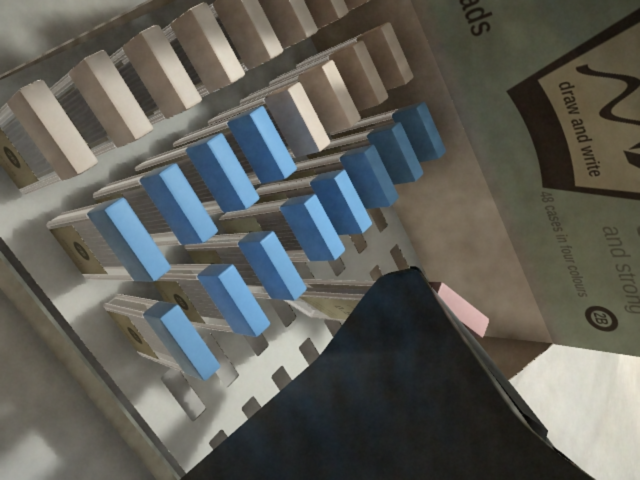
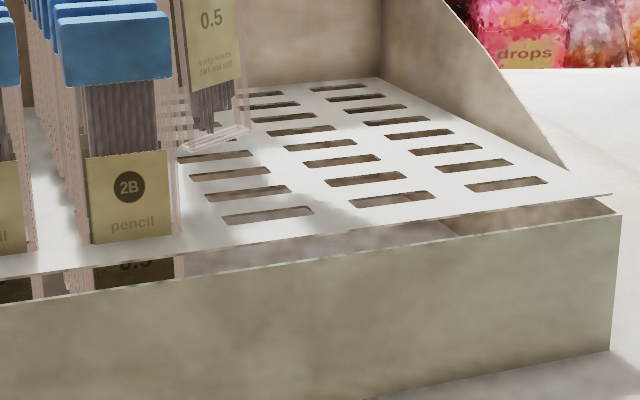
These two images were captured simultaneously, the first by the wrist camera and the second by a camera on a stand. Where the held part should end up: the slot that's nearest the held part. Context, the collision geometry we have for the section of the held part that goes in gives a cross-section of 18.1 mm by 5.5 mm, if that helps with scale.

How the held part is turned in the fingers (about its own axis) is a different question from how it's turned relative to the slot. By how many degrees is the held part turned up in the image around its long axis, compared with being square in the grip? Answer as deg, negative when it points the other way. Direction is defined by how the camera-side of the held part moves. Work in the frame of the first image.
-12

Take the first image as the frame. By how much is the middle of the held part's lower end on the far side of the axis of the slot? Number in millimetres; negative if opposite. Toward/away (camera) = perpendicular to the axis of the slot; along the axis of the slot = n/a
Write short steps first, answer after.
The first image: leading end at [294, 298], slot at [279, 302]
The second image: leading end at [215, 140], slot at [214, 156]
Let g be the gap along the axis, d the offset away from the first image's camera, and s the offset downward in the first image
s ≈ -1.6 mm
In the first image it looks 4.9 mm out along the axis: 0.59 g + 0.81 d + 0.01 s = 4.9
In the second image it looks 3.8 mm out along the axis: 0.96 g + 0.25 d - 0.14 s = 3.8
Solving: g = 2.6 mm, d = 4.1 mm
So: 4.1

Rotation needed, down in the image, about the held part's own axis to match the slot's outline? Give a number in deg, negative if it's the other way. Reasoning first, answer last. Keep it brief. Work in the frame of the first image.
Across its leading end, its midline runs from [290, 305] to [297, 291]
Matched to the slot, that would run from [288, 303] to [299, 293]
So it's rolled about 23° down in the image
So: -23

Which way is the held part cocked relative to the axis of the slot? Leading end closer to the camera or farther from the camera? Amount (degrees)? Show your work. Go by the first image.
If it were straight, the held part would be seen about 38° from end-on
It's seen about 31° from end-on
Its rear end leans 38 - 31 = 7° closer to the camera, so its leading end points farther from the camera
So: 7 deg farther

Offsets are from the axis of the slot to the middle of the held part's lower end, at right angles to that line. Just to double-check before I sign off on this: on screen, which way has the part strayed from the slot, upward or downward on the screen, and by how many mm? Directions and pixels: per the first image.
Upward, 1.6 mm

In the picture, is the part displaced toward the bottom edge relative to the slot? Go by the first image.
No
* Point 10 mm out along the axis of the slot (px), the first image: [297, 303]
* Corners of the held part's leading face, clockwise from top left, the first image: [277, 277], [317, 304], [310, 318], [270, 292]
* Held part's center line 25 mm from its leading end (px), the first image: [338, 301]
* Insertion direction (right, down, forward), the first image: [-0.64, 0.04, 0.76]
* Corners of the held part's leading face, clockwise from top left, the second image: [177, 148], [238, 127], [252, 132], [191, 154]
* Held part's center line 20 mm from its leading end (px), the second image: [208, 58]
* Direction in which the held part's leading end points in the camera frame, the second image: [0.04, 0.90, 0.42]
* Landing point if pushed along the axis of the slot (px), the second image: [216, 151]
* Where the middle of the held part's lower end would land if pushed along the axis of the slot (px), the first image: [289, 298]
